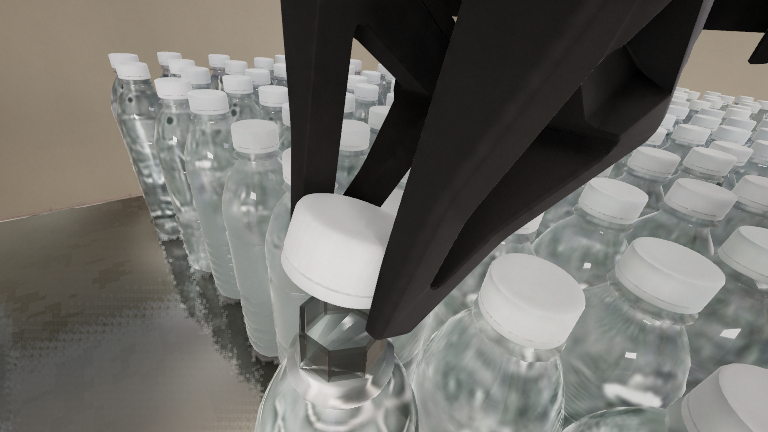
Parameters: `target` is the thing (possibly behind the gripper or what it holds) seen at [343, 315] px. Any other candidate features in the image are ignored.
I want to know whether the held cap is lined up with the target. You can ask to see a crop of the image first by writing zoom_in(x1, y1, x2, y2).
zoom_in(220, 120, 470, 370)
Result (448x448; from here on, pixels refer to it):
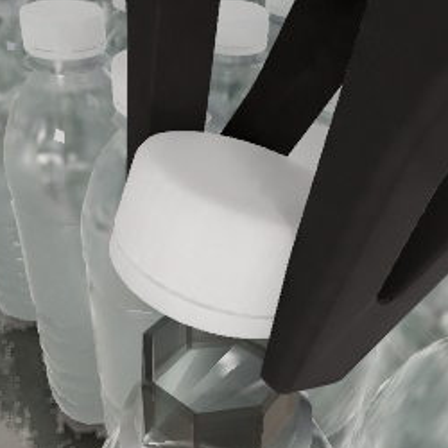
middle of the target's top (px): [221, 350]
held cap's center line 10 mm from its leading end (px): [242, 203]
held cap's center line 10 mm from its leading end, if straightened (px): [220, 207]
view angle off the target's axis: 40.0 degrees
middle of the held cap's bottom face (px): [218, 269]

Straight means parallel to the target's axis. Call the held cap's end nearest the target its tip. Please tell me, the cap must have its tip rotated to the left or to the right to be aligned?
To the right.
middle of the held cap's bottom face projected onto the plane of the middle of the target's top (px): [216, 341]

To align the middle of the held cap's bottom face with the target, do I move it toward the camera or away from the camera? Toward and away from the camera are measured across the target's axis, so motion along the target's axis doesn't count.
toward

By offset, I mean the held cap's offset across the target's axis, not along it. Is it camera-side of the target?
No.
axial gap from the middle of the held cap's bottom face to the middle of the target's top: 13.9 mm

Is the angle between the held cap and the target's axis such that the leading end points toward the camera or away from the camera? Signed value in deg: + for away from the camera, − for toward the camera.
-11.7

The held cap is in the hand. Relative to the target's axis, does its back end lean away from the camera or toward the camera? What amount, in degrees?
away, 11.7 degrees
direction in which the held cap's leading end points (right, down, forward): [-0.34, 0.89, 0.30]
